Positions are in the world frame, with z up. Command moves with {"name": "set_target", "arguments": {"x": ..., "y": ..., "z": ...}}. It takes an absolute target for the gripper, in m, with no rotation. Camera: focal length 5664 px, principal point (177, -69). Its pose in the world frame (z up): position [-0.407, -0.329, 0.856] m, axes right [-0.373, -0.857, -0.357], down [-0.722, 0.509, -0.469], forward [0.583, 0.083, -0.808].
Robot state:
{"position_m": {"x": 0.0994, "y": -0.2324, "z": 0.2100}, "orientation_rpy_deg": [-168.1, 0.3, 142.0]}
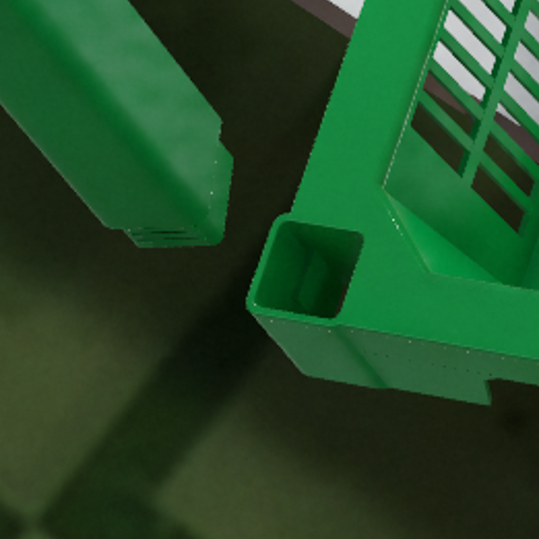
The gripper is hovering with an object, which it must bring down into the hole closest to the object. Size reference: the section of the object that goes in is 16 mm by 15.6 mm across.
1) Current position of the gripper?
{"x": 0.0994, "y": -0.2324, "z": 0.2100}
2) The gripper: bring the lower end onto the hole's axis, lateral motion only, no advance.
{"name": "set_target", "arguments": {"x": 0.0945, "y": -0.2426, "z": 0.2100}}
